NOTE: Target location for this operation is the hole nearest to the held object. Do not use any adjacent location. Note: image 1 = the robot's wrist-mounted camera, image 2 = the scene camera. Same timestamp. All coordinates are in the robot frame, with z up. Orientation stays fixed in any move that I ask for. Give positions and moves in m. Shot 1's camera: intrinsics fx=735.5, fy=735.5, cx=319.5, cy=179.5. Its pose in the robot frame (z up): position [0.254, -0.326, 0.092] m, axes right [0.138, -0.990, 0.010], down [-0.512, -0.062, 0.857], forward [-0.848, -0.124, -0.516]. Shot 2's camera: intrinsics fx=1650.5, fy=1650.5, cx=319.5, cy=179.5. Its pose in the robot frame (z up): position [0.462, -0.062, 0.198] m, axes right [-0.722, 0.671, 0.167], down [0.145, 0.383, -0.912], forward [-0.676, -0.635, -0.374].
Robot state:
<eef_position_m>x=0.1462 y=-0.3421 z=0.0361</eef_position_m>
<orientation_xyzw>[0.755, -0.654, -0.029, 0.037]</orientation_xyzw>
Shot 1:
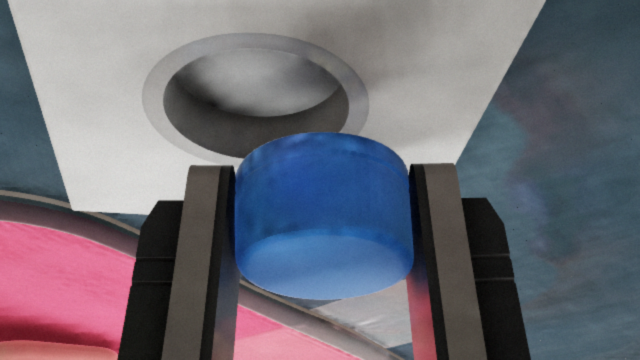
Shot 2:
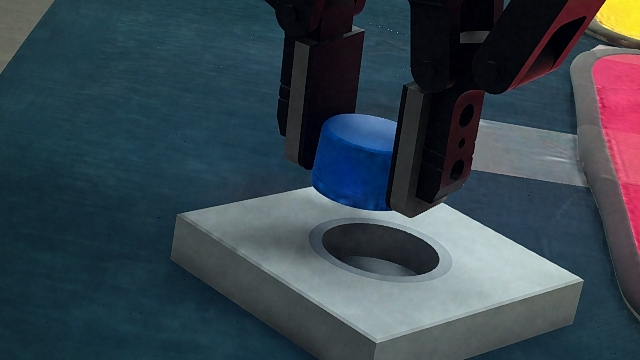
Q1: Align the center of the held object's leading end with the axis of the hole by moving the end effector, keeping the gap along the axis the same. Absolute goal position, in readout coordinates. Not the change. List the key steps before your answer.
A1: Now at x=0.1462 y=-0.3421 z=0.0361
Move by x=0.0016 y=0.0118 z=0.0000
x: 0.1462 + 0.0016 = 0.1478
y: -0.3421 + 0.0118 = -0.3303
z: 0.0361 + 0.0000 = 0.0361
So: x=0.1478 y=-0.3303 z=0.0361
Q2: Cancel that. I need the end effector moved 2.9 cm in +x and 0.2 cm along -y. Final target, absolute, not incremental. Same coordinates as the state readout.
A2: x=0.1752 y=-0.3441 z=0.0361
